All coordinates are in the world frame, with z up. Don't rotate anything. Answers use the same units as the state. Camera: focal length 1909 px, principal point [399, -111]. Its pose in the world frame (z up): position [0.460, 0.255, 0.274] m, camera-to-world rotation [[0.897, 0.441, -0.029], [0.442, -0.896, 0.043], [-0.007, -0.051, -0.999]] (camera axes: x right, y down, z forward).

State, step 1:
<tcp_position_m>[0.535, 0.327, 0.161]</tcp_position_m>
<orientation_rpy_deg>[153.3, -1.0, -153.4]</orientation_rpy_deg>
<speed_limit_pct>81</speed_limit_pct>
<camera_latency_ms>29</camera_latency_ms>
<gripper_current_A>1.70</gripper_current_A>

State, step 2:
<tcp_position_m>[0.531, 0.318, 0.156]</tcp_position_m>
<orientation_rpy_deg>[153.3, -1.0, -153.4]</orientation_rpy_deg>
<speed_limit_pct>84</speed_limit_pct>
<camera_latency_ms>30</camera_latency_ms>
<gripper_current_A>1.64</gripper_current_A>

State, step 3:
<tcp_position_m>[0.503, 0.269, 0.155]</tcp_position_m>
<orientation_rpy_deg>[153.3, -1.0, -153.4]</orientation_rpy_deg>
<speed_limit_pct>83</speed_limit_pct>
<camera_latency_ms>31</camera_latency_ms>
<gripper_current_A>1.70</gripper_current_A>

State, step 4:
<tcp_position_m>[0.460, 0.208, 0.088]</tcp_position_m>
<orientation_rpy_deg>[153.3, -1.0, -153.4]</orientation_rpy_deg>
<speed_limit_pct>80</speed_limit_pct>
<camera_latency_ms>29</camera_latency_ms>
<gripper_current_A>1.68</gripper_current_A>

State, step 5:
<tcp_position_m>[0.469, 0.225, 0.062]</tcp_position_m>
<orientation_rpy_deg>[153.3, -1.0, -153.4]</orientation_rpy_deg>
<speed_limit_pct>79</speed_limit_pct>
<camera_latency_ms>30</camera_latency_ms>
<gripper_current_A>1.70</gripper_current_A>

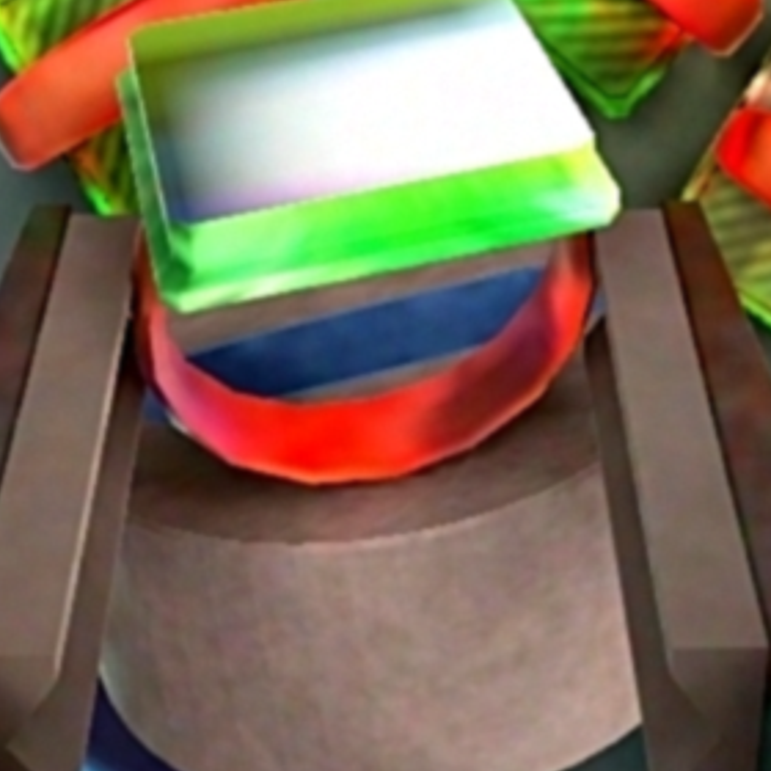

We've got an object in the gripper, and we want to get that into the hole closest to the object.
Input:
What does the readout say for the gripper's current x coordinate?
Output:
0.469 m
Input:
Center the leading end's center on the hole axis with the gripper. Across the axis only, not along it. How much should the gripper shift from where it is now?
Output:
[-0.005, 0.007, -0.024]
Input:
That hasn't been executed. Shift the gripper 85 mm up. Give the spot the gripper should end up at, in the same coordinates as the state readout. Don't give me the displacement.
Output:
[0.469, 0.225, 0.147]
